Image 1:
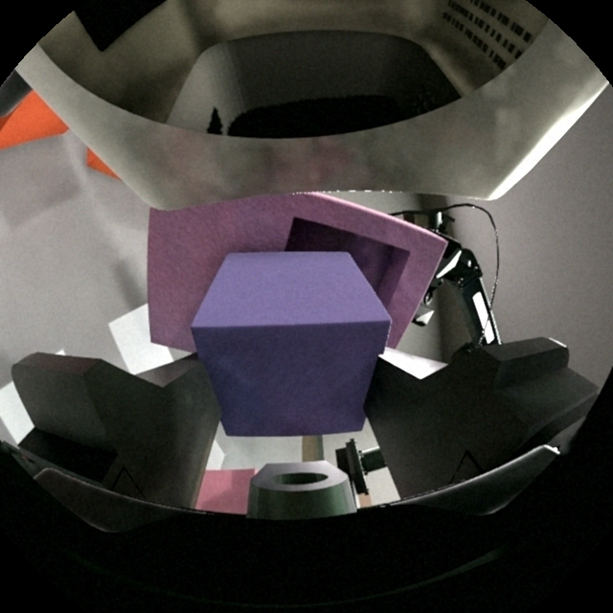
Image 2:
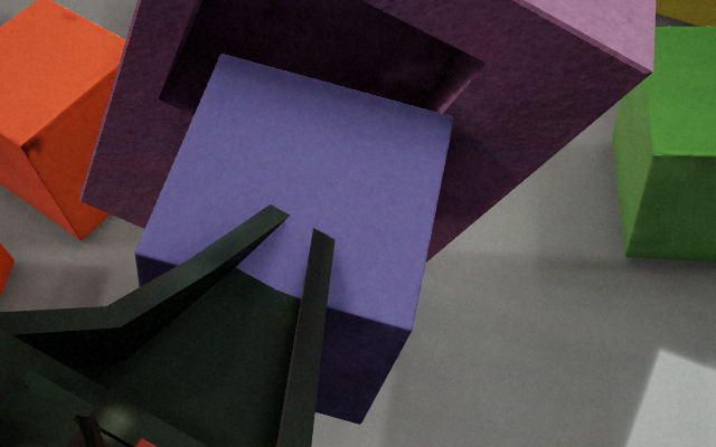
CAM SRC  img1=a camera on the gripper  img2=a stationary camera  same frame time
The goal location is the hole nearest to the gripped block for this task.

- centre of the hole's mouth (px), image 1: (338, 291)
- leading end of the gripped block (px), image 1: (290, 305)
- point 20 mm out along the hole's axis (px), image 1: (345, 311)
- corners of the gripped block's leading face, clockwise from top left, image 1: (227, 253), (351, 251), (340, 347), (240, 350)
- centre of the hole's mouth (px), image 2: (308, 83)
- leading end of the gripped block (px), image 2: (322, 155)
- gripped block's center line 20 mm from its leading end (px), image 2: (303, 214)
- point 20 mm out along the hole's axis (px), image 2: (286, 144)
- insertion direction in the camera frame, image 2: [0.22, -0.80, 0.55]
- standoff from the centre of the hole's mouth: 0.11 cm
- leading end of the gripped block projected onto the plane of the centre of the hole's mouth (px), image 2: (323, 152)
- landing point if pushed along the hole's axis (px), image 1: (290, 304)
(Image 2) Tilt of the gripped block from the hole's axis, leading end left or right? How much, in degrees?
0°
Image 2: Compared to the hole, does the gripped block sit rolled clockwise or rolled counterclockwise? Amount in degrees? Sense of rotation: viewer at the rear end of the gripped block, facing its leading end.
counterclockwise, 14°
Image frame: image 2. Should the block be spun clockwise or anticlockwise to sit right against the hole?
clockwise
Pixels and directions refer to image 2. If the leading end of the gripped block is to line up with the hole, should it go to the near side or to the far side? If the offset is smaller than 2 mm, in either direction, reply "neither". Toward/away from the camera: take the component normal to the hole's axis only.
near side
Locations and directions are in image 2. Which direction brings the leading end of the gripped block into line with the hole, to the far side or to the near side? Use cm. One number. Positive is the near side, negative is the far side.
2.46
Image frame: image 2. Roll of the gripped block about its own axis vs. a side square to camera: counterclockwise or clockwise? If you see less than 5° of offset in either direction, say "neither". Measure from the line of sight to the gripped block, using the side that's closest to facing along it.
neither
